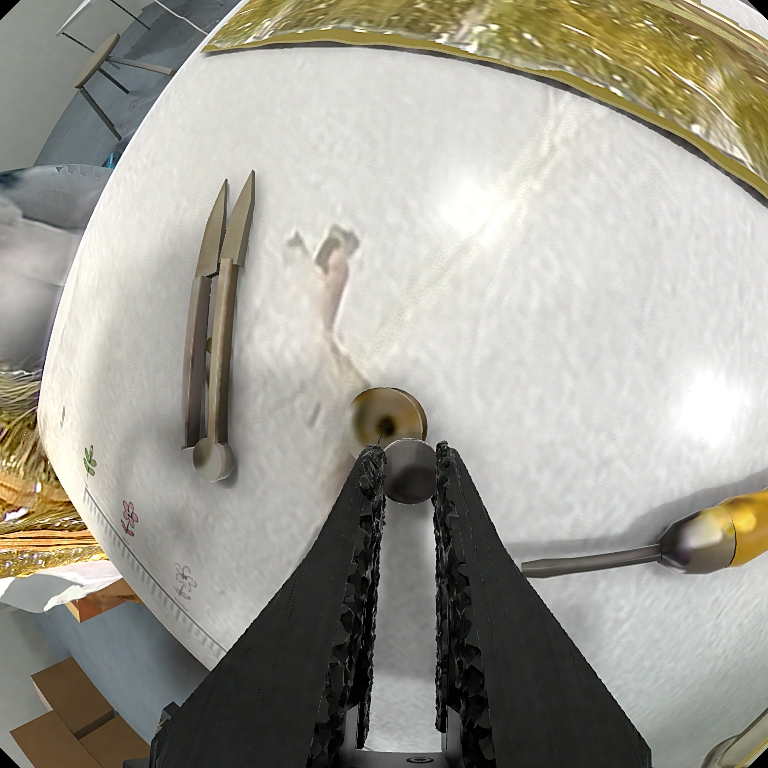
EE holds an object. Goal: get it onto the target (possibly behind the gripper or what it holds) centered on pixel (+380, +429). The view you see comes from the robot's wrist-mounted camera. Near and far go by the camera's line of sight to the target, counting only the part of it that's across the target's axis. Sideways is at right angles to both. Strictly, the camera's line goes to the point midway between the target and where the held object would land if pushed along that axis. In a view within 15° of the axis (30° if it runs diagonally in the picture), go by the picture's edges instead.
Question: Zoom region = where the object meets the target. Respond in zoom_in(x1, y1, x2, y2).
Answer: zoom_in(300, 270, 560, 530)
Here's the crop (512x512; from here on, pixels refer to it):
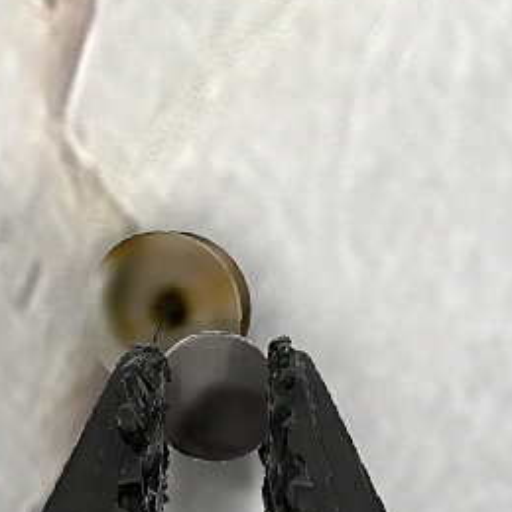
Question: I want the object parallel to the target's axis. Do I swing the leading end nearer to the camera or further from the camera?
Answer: Nearer
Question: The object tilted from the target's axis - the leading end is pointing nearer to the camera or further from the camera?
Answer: Further
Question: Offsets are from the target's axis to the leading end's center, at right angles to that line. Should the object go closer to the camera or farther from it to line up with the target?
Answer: Farther
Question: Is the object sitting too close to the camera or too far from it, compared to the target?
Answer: Too close
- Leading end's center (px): (215, 393)
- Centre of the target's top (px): (158, 314)
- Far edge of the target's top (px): (93, 353)
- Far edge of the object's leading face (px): (161, 425)
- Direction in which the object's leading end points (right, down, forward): [0.07, 0.04, 1.00]
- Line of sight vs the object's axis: 11°
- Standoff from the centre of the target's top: 5.5 mm
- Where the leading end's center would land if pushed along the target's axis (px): (224, 385)
